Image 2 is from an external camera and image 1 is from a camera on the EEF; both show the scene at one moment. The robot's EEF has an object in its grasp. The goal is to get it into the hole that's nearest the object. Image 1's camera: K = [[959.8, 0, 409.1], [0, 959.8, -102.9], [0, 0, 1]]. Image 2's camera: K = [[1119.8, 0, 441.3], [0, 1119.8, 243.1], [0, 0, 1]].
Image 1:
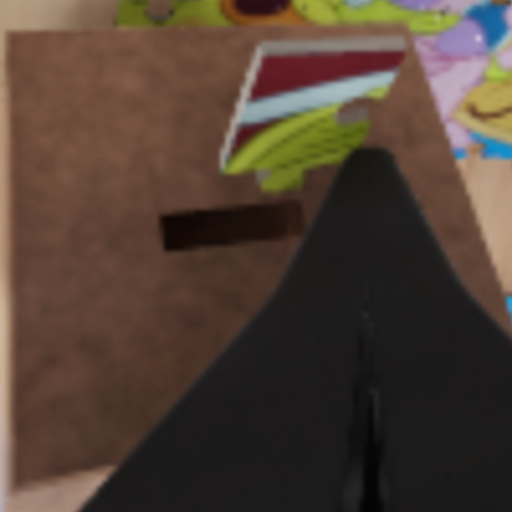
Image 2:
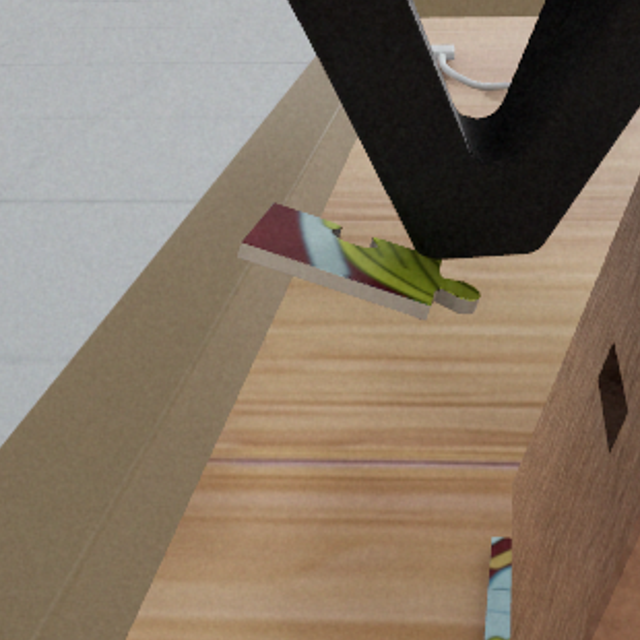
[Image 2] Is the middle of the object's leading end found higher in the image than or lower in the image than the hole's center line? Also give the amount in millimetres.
Higher, 4.6 mm

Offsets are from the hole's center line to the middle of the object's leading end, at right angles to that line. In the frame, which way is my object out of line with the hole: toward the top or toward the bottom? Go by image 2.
top

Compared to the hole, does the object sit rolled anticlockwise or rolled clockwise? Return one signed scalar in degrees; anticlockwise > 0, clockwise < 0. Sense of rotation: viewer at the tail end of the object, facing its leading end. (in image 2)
0
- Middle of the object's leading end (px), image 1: x=277, y=185
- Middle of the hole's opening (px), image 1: x=234, y=225
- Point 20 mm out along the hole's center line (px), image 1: x=268, y=136
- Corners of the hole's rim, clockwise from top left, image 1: x=159, y=214, x=300, y=199, x=308, y=235, x=163, y=252
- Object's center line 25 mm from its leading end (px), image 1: x=335, y=46
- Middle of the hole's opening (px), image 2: x=611, y=393
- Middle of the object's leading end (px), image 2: x=478, y=302
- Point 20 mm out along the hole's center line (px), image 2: x=438, y=334
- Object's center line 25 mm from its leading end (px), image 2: x=257, y=228
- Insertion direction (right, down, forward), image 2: [0.94, 0.33, 0.04]
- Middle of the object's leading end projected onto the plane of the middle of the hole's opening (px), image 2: x=626, y=354
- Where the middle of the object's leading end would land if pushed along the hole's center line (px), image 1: x=247, y=258

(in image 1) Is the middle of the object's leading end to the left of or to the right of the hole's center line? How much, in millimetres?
Right, 3.0 mm

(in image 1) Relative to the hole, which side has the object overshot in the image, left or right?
Right
